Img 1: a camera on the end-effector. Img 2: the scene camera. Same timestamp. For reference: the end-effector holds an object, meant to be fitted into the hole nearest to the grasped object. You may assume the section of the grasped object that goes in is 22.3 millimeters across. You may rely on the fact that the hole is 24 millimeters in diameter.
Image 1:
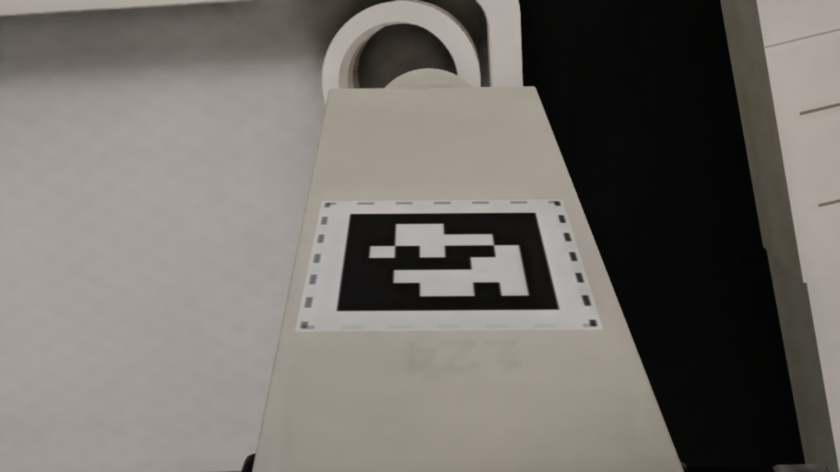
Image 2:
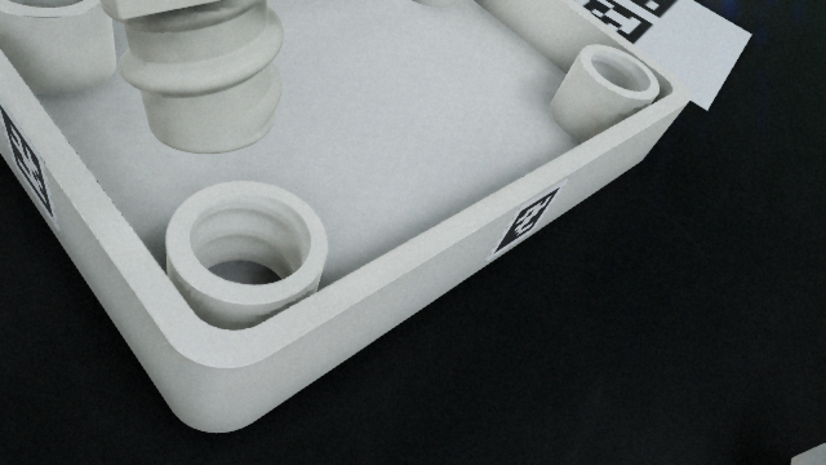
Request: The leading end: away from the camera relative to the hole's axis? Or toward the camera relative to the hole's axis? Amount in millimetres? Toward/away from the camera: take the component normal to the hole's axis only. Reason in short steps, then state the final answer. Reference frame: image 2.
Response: Leading end at (214, 122), hole at (252, 236)
Gap along the axis ≈ 30.5 mm
Pushed straight in, it lands at (209, 235)
Its miss has a component of 2.4 px toward the camera
Scale that way ≈ 3.78 px/mm
Offset = 2.4 / 3.78 = 0.6 mm
Answer: toward, 0.6 mm
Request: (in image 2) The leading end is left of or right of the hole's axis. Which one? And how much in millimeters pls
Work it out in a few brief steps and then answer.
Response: Leading end at (214, 122), hole at (252, 236)
Gap along the axis ≈ 30.5 mm
Pushed straight in, it lands at (209, 235)
Its miss has a component of 42.4 px left
Scale that way ≈ 5.04 px/mm
Offset = 42.4 / 5.04 = 8.4 mm
Answer: left, 8.4 mm
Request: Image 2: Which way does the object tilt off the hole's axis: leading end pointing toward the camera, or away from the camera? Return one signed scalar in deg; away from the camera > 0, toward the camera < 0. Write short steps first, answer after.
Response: If it were straight, the object would be seen about 49° from end-on
It's seen about 59° from end-on
Its rear end leans 59 - 49 = 10° away from the camera, so its leading end points toward the camera
Answer: -10
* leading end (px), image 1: (428, 121)
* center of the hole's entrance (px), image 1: (398, 82)
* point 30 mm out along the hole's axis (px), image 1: (385, 98)
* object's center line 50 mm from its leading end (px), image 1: (438, 257)
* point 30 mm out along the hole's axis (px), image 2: (266, 129)
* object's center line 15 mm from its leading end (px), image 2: (200, 36)
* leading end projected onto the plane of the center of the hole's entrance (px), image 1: (434, 102)
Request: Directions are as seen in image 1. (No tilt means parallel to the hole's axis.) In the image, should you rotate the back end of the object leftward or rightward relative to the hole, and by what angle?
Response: Leftward, 4°
